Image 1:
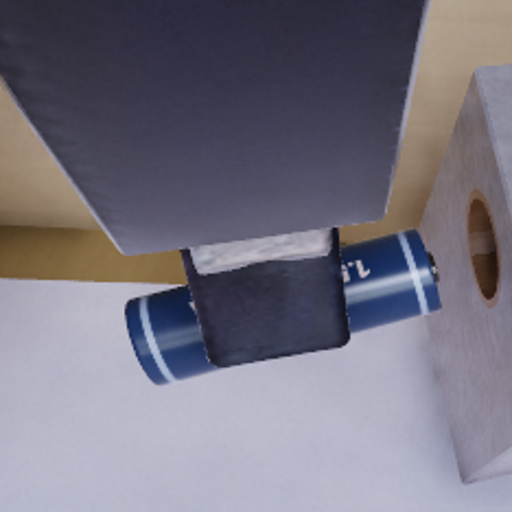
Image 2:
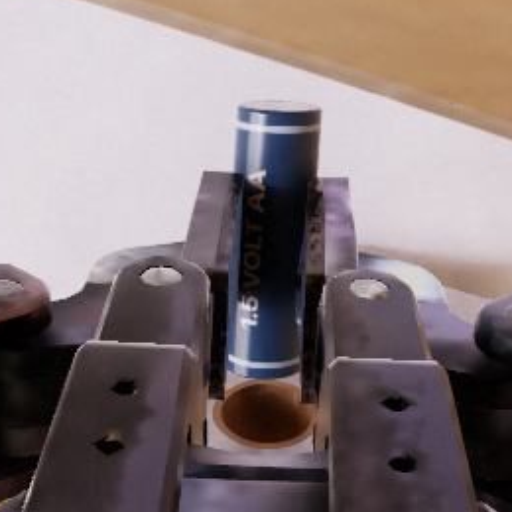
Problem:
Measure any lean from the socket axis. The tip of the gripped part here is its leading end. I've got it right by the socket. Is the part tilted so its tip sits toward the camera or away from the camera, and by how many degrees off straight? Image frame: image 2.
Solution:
Tip toward the camera, 10°
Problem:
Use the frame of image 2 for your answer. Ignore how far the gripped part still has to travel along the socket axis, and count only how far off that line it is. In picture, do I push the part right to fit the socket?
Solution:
Yes
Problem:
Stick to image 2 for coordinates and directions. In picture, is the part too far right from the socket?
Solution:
No
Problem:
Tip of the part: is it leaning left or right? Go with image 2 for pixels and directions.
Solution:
Left.
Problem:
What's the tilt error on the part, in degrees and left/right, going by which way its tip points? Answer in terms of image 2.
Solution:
2° left
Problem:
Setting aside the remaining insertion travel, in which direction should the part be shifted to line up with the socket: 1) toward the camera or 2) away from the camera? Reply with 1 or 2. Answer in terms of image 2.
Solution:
1
